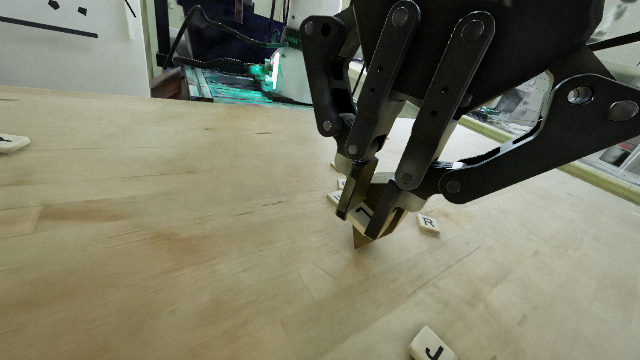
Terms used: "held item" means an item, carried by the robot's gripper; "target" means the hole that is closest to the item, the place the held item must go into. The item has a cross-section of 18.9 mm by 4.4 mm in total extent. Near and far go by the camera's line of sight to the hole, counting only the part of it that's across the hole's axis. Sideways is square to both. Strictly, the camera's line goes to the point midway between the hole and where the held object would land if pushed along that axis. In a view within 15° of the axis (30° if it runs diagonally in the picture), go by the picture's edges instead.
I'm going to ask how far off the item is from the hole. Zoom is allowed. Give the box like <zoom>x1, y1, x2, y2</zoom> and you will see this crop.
<zoom>320, 160, 420, 260</zoom>
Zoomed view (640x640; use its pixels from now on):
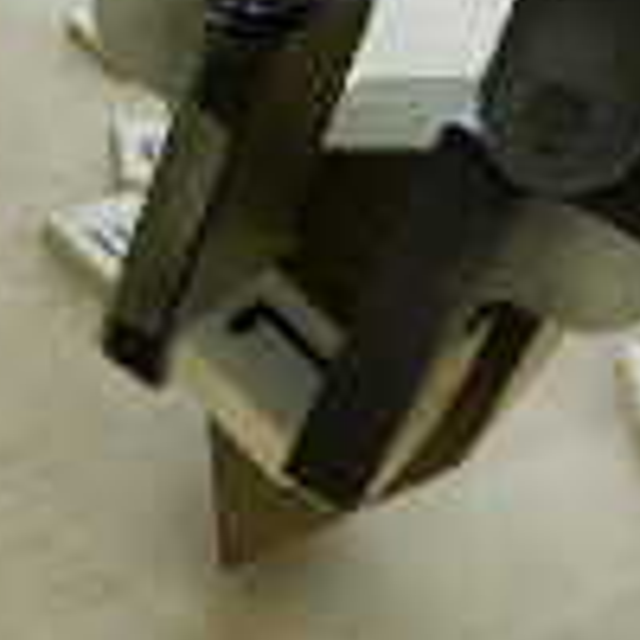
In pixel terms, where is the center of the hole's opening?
(353, 304)
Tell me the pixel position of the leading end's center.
(314, 326)
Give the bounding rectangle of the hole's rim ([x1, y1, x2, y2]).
[260, 228, 455, 382]
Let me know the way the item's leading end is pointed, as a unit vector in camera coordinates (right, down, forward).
[0.60, -0.28, 0.75]
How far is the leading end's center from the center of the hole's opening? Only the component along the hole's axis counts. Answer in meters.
0.0015 m
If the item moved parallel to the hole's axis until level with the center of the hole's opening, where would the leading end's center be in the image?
(321, 320)
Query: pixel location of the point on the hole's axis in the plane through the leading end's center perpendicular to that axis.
(347, 309)
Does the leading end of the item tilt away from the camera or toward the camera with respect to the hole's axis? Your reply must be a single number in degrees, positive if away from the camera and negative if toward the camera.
0
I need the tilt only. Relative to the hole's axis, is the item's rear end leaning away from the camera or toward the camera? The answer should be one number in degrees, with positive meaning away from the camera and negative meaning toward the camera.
0
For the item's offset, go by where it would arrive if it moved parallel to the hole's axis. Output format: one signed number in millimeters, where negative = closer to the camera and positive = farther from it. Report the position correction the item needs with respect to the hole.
-4.4
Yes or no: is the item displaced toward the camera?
No
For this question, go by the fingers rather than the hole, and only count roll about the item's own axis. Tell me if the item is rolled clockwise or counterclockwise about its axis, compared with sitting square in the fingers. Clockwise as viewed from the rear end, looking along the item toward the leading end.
Clockwise
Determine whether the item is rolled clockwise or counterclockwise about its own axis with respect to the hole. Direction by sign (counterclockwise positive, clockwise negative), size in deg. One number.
-13
